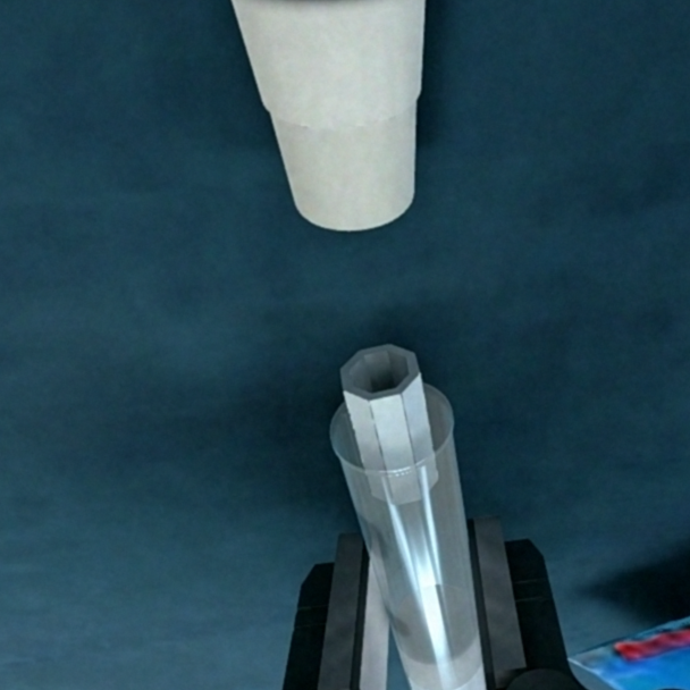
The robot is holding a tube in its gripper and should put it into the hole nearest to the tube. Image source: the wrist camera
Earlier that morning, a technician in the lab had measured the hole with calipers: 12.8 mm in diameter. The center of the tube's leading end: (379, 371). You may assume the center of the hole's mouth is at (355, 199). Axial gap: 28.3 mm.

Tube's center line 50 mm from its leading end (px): (422, 561)
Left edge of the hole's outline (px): (302, 204)
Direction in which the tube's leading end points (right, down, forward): [-0.09, -0.75, -0.65]
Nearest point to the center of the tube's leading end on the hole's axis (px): (375, 359)
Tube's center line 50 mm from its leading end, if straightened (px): (400, 549)
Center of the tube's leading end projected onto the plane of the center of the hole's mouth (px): (360, 210)
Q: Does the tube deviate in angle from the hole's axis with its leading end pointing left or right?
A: Left
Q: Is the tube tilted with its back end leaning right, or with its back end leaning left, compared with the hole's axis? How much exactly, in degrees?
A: Right, 4°
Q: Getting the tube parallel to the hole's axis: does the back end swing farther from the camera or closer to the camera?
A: Farther
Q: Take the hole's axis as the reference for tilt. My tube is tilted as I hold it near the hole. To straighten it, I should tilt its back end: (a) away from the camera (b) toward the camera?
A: a
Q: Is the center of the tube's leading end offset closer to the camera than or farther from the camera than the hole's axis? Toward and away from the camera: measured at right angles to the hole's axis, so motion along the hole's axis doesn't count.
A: Closer
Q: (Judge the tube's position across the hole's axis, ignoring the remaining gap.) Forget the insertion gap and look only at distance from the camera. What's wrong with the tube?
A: Too close to the camera.
